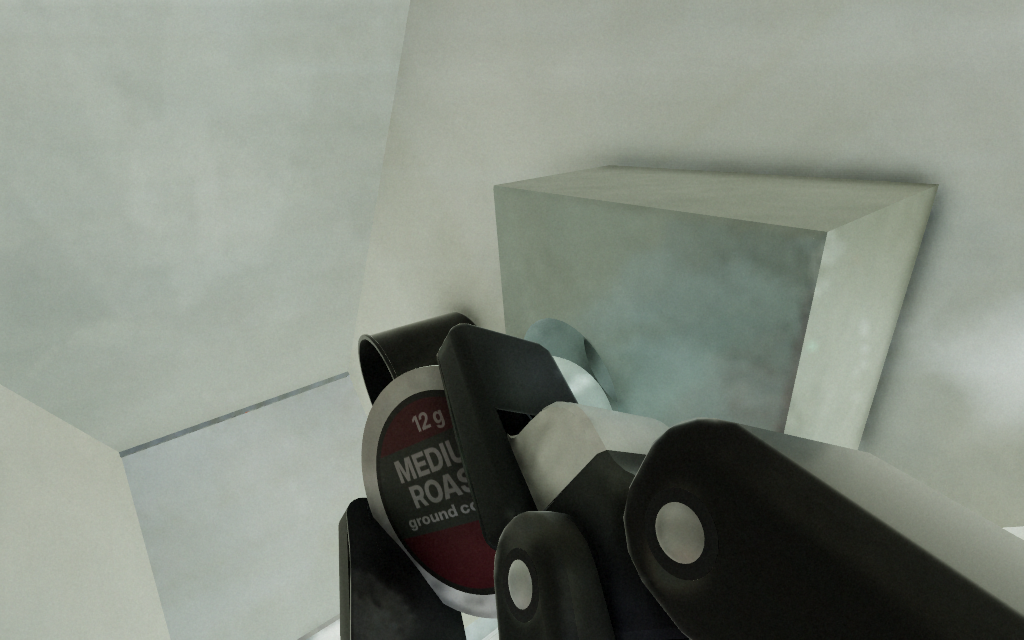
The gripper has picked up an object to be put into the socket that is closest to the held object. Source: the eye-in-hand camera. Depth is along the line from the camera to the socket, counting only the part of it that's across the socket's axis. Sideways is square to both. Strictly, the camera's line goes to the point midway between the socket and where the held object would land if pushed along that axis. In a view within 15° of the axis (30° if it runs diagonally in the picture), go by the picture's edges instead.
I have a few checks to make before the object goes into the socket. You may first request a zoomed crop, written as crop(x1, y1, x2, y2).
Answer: crop(290, 120, 710, 540)
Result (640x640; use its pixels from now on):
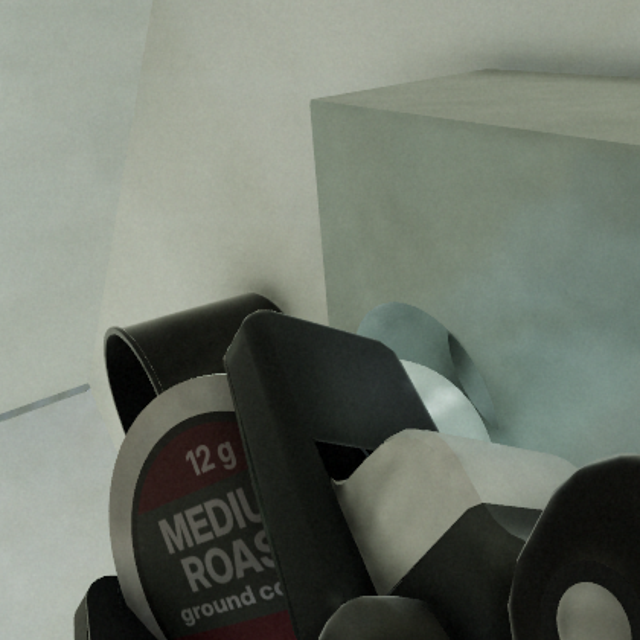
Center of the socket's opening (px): [418, 406]
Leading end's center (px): [400, 455]
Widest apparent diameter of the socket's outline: 222 px
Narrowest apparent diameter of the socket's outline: 123 px
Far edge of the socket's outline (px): [371, 432]
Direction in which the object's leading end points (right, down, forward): [0.51, -0.13, 0.85]
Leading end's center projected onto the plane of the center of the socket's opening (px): [436, 436]
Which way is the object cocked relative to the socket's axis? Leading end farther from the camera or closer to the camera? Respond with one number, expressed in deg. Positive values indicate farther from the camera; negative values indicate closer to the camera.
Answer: 28
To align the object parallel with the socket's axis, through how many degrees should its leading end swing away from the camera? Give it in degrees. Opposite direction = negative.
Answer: -28
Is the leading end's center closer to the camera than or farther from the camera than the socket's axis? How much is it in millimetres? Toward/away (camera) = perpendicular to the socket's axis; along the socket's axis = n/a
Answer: Closer, 1 mm
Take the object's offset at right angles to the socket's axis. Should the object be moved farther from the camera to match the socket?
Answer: Yes
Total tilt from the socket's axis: 28°
